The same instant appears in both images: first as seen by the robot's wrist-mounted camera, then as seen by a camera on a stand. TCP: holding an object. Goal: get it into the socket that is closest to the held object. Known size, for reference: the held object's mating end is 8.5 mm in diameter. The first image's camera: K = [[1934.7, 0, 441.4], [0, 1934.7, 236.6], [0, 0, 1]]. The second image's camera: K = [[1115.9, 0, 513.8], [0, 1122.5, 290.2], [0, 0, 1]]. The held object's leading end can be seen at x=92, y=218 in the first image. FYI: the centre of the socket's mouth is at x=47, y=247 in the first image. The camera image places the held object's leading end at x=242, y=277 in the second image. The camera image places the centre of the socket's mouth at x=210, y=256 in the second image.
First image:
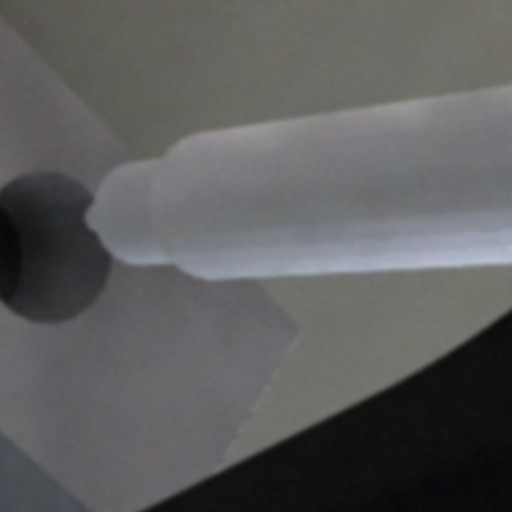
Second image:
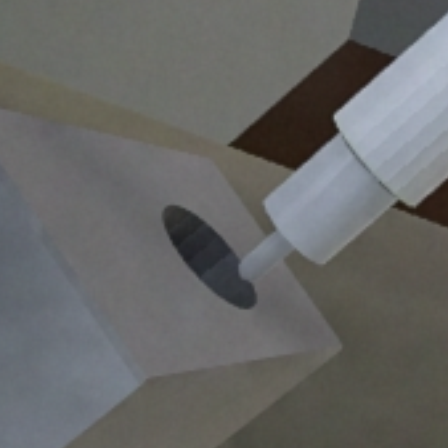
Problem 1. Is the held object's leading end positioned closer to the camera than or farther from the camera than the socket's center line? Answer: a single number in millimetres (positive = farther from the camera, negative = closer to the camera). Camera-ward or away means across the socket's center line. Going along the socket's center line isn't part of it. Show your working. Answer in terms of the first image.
The first image: leading end at x=92, y=218, socket at x=47, y=247
The second image: leading end at x=242, y=277, socket at x=210, y=256
Let g be the gap along the axis, d the offset away from the first image's camera, and s the offset downward in the first image
s ≈ -1.9 mm
In the first image it looks 4.1 mm out along the axis: 0.54 g + 0.84 d + 0.01 s = 4.1
In the second image it looks 1.0 mm out along the axis: 0.94 g - 0.29 d - 0.17 s = 1.0
Solving: g = 1.9 mm, d = 3.7 mm
=> 3.7
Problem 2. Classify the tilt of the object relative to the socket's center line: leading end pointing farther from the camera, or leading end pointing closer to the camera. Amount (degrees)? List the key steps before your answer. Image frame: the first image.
If it were straight, the object would be seen about 34° from end-on
It's seen about 32° from end-on
Its back end leans 34 - 32 = 2° closer to the camera, so its leading end points farther from the camera
=> Farther, 2°
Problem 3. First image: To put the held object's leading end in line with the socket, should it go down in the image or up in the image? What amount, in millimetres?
Down, 1.9 mm
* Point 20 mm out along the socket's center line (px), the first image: x=185, y=229
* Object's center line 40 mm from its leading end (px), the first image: x=387, y=187
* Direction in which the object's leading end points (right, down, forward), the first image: [-0.67, 0.05, 0.75]
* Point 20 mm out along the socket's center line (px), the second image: x=360, y=134
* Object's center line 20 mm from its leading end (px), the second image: x=390, y=147
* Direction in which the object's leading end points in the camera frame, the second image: [-0.76, 0.63, 0.14]
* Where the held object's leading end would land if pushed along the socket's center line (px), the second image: x=228, y=288
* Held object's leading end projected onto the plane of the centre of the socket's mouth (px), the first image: x=80, y=220
